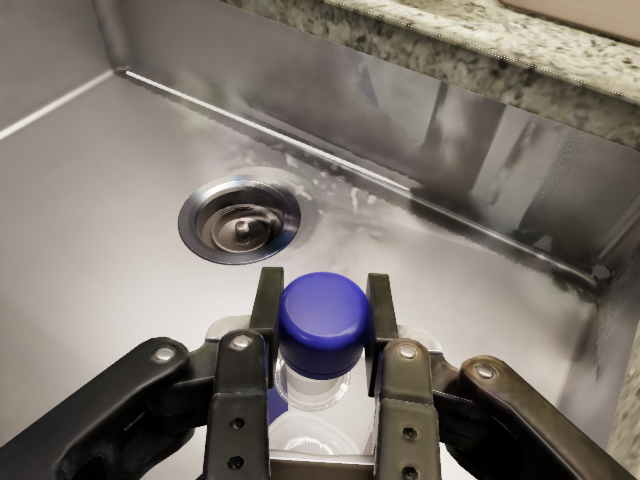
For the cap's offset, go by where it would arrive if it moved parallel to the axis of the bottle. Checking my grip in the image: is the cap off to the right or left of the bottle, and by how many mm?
Right, 2.4 mm
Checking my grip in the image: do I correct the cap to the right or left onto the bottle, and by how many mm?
Left, 2.4 mm
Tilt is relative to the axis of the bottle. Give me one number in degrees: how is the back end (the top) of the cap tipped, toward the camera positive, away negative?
-3°
